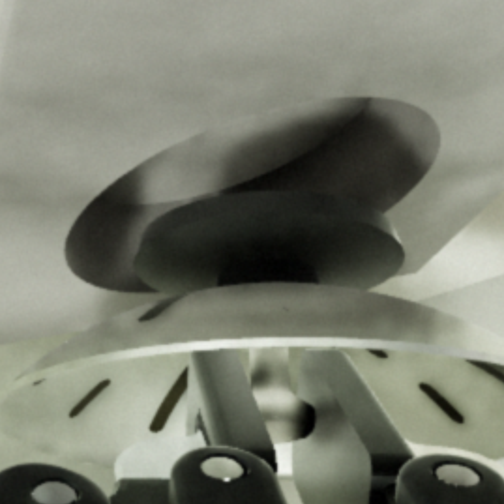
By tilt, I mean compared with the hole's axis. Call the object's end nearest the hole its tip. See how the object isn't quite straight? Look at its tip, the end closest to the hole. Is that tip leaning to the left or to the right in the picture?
Right
